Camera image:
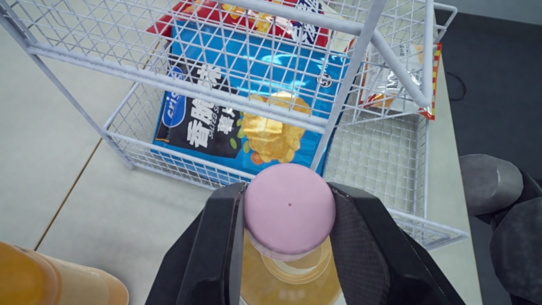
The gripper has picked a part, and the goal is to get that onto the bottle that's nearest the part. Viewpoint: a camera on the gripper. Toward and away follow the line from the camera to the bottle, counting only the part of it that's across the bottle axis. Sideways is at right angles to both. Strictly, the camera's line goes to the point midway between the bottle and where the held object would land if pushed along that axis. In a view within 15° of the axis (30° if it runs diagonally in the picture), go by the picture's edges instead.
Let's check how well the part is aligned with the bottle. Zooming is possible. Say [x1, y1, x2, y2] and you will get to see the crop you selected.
[200, 115, 390, 305]
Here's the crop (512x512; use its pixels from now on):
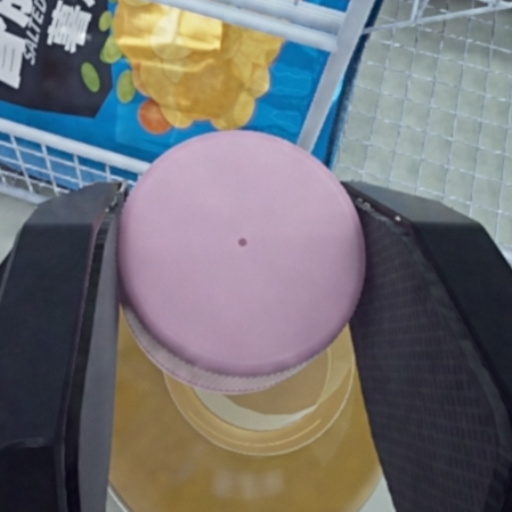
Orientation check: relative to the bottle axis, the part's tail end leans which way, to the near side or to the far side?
Near side
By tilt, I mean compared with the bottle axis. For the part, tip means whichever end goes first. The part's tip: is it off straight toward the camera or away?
Away, by 3°.
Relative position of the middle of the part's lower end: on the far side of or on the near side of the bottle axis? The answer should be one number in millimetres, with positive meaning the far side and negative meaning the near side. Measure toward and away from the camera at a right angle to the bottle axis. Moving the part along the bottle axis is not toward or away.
0.6
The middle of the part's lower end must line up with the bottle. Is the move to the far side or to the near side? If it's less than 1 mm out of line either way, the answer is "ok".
ok
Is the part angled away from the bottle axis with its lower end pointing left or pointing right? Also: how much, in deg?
Left, 2°
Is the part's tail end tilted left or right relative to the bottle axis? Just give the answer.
Right
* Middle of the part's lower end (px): (227, 278)
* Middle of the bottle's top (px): (272, 324)
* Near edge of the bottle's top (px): (238, 407)
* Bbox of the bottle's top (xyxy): [187, 243, 356, 415]
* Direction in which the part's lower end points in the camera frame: [-0.05, 0.44, 0.90]
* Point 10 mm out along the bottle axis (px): (282, 306)
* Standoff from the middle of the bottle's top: 9.0 mm
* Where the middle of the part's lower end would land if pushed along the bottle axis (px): (222, 296)
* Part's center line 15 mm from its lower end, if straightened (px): (239, 241)
